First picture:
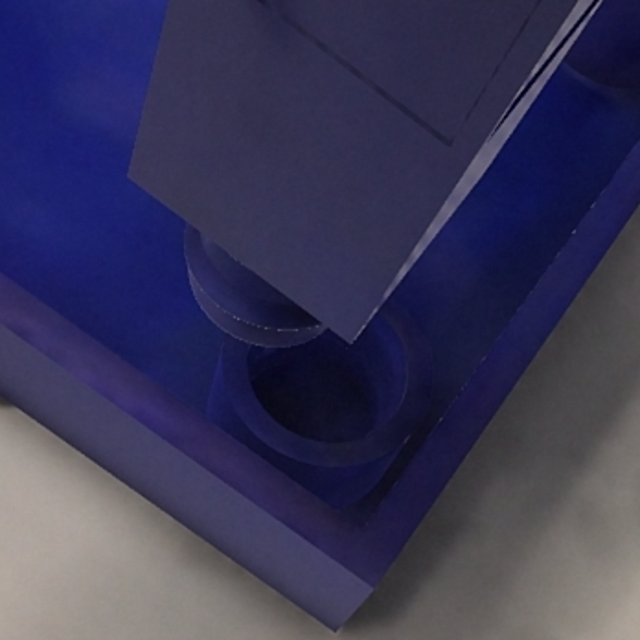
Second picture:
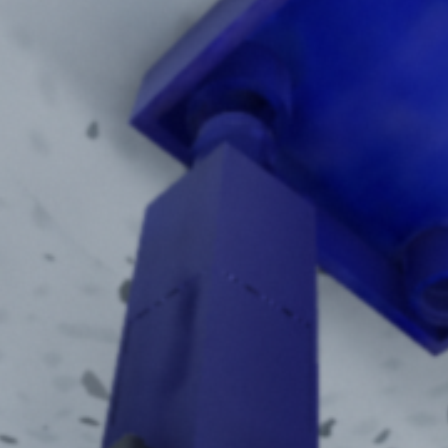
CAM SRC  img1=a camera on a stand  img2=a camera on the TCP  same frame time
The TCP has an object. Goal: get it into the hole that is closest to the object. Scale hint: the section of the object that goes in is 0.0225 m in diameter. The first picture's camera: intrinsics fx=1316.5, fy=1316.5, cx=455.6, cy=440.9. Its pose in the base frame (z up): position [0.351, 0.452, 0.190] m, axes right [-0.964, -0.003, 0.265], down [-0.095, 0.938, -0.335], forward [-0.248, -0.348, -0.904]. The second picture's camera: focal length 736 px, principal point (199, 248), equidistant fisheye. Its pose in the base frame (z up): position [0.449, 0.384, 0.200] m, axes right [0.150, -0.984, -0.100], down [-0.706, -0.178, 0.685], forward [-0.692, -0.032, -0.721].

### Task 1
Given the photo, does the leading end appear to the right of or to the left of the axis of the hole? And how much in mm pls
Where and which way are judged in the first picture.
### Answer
12.4 mm left

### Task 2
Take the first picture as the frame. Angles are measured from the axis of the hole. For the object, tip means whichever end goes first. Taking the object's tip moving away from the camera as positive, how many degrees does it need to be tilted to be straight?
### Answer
3°

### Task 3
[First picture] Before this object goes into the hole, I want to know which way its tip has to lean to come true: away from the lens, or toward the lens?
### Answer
Away from the lens

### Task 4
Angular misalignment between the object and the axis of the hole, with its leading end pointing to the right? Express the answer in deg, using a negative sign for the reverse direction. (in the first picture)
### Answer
-4

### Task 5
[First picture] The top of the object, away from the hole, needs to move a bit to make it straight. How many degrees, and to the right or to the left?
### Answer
4° to the left

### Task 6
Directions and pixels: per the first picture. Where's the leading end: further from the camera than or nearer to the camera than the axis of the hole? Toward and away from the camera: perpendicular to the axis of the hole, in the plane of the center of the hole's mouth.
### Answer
Nearer

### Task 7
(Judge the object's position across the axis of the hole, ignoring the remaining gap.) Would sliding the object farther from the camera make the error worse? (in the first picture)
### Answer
No
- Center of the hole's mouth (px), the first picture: (329, 365)
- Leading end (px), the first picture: (267, 278)
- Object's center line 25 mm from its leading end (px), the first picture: (314, 177)
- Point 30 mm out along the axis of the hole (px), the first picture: (369, 278)
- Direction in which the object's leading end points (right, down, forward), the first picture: [-0.34, 0.35, 0.87]
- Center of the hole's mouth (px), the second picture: (238, 122)
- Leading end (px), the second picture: (235, 140)
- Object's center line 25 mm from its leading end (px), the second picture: (230, 205)
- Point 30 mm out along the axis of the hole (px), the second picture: (231, 180)
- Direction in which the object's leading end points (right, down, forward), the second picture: [0.09, -0.74, 0.66]
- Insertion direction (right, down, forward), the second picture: [0.10, -0.69, 0.72]
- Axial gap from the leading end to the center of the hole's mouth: 29.3 mm
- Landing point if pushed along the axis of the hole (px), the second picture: (241, 85)
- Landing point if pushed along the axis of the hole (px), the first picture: (240, 365)
